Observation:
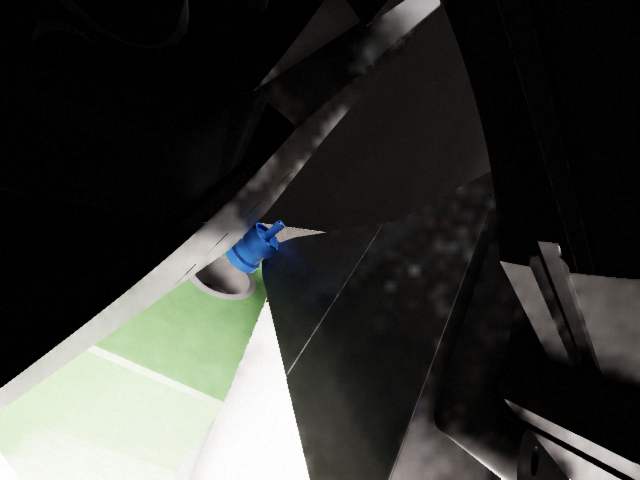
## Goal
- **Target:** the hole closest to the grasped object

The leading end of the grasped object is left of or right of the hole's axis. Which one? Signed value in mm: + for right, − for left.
2.2
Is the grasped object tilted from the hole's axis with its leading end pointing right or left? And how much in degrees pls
15 degrees left
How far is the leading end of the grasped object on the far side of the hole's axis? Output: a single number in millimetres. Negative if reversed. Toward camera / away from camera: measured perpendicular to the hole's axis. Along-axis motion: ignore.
5.8
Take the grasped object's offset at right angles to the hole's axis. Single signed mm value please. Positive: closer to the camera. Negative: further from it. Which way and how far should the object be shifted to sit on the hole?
5.8
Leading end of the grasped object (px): (240, 259)
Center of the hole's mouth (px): (223, 274)
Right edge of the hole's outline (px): (249, 286)
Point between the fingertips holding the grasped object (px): (253, 241)
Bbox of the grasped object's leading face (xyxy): [224, 244, 254, 274]
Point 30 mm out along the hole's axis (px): (265, 207)
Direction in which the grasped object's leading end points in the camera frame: [-0.77, 0.62, 0.15]
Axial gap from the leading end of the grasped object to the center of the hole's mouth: 5.6 mm
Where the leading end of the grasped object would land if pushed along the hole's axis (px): (233, 269)
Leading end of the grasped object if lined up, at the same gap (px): (230, 262)
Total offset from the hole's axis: 6.2 mm
